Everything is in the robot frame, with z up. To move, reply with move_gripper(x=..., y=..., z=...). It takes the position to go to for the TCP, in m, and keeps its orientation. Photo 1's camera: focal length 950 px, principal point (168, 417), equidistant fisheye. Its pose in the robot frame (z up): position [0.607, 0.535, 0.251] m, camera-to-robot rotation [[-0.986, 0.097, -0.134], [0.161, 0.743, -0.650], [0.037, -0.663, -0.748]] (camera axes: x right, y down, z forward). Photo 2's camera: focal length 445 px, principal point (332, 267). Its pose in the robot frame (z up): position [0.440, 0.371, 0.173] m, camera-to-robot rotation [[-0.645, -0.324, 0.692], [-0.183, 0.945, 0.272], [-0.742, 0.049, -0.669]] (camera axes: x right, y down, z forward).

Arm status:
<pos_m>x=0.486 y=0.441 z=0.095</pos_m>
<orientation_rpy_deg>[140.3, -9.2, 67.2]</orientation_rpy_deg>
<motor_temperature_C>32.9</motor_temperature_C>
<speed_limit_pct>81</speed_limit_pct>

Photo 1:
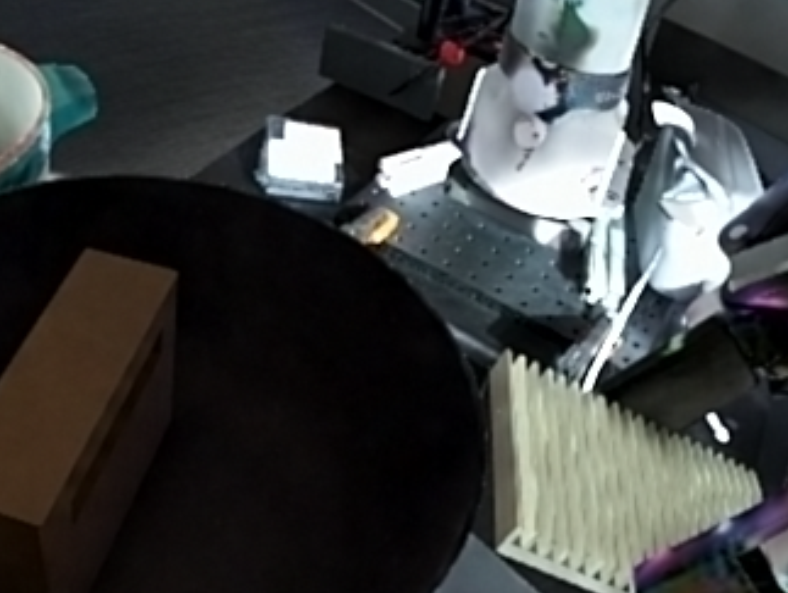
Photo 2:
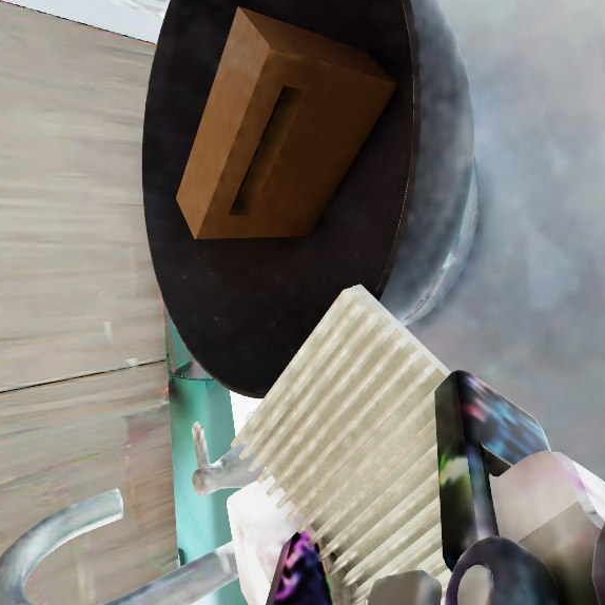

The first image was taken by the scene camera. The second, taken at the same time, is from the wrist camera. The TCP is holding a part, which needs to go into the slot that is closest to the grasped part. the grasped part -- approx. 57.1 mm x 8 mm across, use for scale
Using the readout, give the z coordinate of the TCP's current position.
0.095 m
